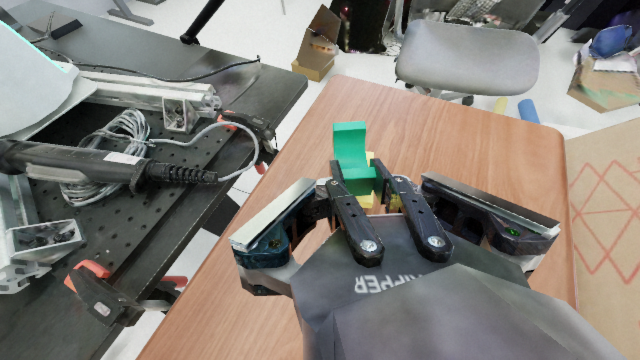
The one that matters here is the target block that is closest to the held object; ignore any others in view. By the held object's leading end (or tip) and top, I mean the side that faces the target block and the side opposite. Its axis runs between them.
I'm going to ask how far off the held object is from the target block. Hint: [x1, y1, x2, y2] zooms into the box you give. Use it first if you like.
[290, 120, 400, 230]
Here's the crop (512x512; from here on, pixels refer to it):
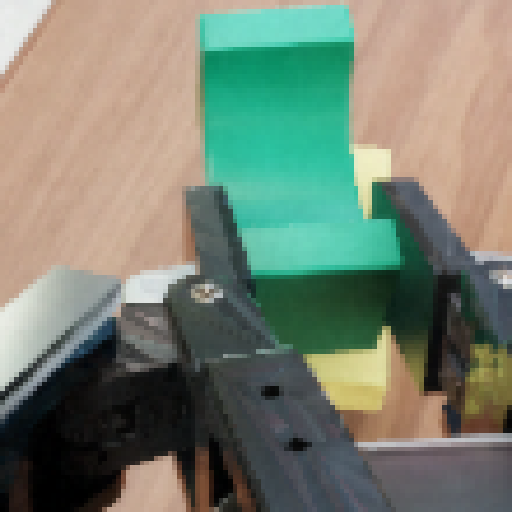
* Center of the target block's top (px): (323, 253)
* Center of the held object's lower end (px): (279, 223)
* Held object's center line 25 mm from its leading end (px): (290, 145)
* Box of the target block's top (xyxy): [246, 138, 392, 387]
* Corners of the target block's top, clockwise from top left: (264, 138), (392, 147), (392, 387), (246, 373)
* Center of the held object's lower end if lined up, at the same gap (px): (334, 210)
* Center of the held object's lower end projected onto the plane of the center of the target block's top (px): (273, 266)
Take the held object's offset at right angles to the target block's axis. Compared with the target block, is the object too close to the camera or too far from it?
Too close
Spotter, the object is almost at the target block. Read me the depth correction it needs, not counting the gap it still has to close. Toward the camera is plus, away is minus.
-5.5 mm
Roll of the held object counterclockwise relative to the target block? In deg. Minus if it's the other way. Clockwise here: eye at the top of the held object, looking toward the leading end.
10
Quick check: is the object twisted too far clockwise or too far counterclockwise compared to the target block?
counterclockwise
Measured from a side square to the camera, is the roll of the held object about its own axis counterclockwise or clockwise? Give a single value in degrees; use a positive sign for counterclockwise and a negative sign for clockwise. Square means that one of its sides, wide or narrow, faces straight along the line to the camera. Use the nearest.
13
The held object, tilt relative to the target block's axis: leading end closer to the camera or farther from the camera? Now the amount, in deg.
Closer, 2°
